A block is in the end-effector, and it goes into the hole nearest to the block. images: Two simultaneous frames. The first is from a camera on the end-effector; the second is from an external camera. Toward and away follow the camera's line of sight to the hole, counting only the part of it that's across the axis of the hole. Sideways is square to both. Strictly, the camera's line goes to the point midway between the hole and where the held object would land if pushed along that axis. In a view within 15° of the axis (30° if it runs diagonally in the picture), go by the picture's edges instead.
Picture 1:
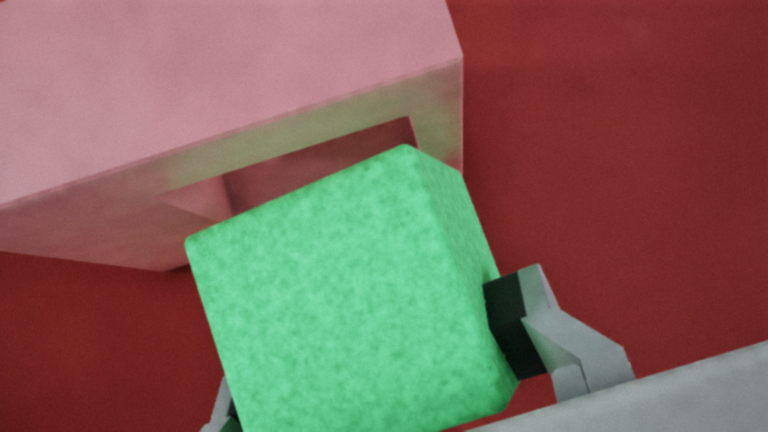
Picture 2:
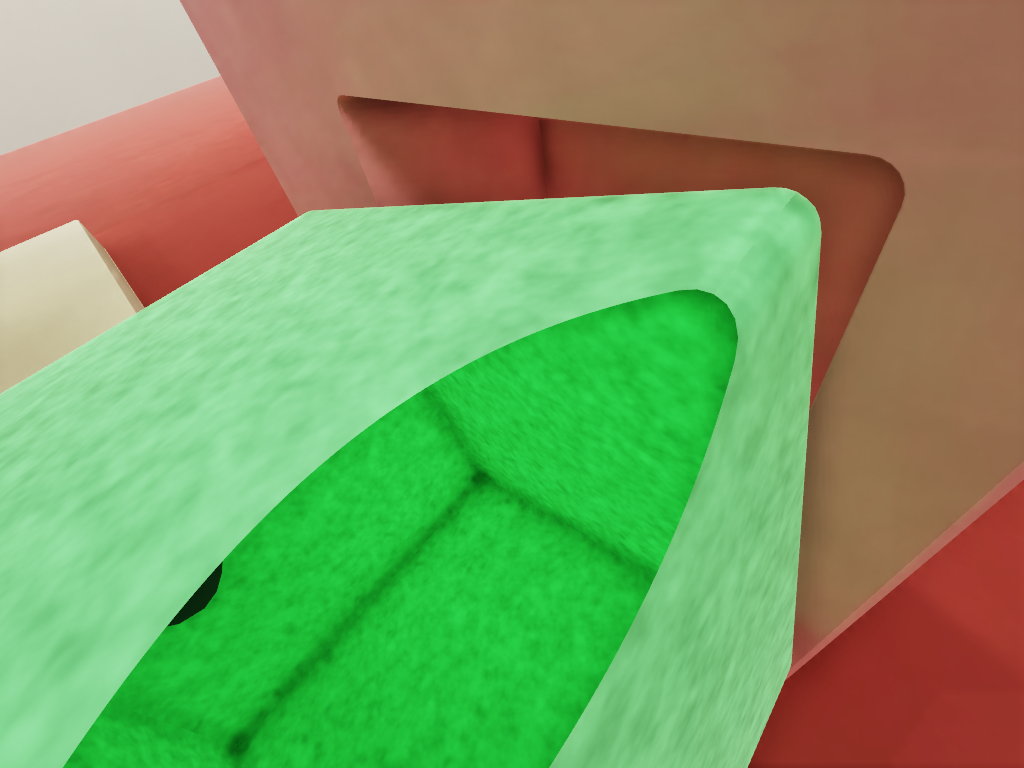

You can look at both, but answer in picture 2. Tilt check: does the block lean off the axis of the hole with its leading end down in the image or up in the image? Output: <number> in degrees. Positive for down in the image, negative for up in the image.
-4
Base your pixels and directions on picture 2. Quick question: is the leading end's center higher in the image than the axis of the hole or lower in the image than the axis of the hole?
Lower
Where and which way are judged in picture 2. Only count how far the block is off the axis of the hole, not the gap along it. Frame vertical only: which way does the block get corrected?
Toward the top
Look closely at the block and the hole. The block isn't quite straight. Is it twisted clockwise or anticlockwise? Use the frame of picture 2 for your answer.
anticlockwise
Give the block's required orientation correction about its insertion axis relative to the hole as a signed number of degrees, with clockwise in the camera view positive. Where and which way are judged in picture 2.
12°
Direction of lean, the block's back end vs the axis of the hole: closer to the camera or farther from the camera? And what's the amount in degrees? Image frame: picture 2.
1° closer
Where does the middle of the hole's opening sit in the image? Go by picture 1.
[308, 181]
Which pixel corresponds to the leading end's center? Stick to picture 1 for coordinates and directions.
[335, 199]
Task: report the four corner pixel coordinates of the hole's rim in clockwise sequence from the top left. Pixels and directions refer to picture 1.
[149, 197], [410, 114], [425, 170], [236, 228]
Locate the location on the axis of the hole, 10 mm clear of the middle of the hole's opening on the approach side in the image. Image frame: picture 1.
[319, 219]
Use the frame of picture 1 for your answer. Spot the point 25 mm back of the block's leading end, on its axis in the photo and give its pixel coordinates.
[368, 293]
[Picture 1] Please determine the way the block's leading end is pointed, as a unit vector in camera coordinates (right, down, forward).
[-0.34, -0.93, 0.14]
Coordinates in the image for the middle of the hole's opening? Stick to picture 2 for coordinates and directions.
[543, 360]
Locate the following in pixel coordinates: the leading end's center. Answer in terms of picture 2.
[545, 420]
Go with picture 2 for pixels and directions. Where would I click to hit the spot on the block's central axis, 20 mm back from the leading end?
[427, 551]
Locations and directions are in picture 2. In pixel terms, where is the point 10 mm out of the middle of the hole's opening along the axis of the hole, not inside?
[488, 409]
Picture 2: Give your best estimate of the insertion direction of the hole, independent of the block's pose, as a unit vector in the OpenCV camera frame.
[0.69, -0.61, 0.40]
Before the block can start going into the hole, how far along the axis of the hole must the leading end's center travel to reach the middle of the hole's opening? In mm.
6 mm
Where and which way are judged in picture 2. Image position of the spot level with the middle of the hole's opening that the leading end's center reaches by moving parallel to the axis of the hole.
[574, 392]
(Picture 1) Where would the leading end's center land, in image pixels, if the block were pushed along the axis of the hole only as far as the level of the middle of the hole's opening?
[328, 178]
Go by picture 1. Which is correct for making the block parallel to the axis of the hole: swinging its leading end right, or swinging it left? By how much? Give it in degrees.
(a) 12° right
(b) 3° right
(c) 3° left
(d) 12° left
b
